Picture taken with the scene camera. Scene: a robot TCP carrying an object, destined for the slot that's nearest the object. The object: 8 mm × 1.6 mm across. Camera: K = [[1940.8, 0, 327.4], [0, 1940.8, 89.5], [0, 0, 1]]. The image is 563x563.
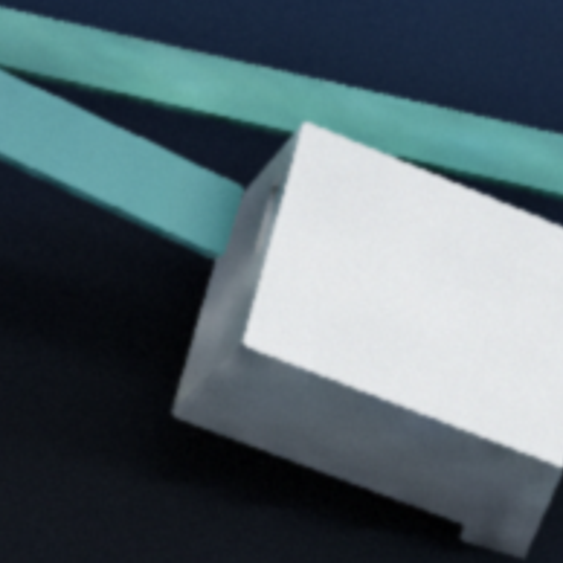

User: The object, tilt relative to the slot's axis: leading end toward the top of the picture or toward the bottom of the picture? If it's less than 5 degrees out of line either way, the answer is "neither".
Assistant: neither
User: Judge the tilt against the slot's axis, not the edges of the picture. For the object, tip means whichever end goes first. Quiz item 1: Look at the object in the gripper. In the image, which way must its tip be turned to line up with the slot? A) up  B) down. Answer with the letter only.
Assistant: A
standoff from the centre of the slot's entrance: 2 mm
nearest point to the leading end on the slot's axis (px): x=246, y=208
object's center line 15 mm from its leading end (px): x=97, y=161
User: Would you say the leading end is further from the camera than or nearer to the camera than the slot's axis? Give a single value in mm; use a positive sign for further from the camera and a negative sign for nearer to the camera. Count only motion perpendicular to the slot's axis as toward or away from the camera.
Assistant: 4
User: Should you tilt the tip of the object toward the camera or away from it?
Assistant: toward
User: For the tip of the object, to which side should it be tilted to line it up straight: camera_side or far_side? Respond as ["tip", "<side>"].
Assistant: ["tip", "camera_side"]
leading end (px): x=231, y=224
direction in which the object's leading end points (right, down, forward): [0.85, 0.43, 0.30]
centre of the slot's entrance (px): x=266, y=216
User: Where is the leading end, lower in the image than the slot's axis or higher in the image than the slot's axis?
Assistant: lower
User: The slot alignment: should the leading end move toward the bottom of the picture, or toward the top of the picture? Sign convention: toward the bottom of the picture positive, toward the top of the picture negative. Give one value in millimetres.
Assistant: -2
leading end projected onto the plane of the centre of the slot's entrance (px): x=251, y=232
